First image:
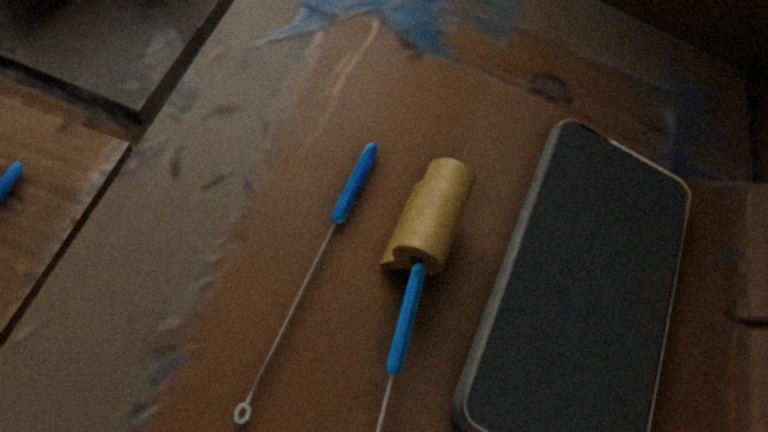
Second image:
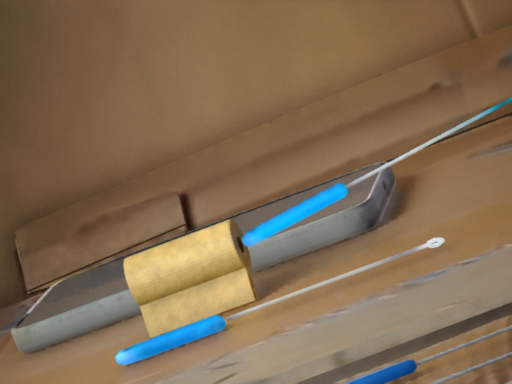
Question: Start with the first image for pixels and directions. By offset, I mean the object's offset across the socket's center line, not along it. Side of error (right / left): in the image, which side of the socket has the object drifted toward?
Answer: Right
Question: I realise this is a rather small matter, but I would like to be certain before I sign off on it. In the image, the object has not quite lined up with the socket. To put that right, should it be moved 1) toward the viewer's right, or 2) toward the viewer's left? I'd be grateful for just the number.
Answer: 2
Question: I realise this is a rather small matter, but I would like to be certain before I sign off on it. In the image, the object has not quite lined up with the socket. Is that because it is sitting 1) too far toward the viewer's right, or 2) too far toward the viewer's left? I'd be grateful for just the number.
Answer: 1
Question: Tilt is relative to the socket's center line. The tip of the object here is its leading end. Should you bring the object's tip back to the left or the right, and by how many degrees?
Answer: The right, 7°
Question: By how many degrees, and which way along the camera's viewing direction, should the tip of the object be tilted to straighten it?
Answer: 6° toward the camera
